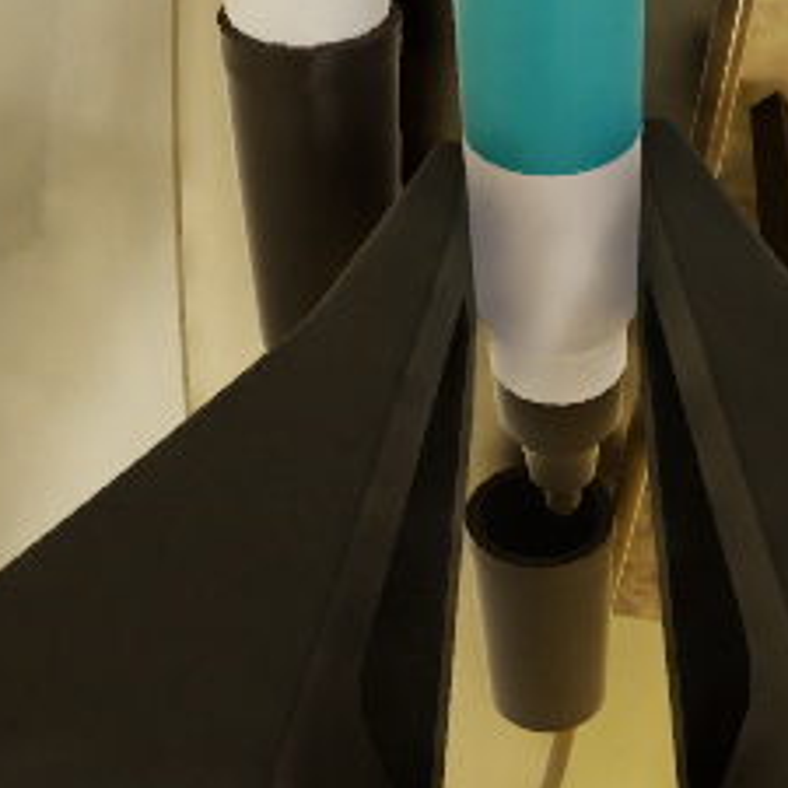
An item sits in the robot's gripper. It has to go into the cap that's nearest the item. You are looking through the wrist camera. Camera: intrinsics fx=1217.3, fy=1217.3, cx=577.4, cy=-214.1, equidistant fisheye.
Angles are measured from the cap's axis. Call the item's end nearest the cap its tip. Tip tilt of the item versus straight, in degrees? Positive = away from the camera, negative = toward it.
+6°
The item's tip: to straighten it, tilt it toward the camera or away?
Toward, by 6°.
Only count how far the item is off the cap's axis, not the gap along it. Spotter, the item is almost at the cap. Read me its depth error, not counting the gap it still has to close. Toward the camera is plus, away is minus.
+2.1 mm
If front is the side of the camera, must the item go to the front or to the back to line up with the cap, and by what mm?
To the back, 2.1 mm.
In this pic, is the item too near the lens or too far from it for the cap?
Too near
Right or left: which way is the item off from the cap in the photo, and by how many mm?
Right, 2.7 mm
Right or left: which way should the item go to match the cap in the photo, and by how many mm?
Left, 2.7 mm
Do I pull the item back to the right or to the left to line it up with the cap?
left
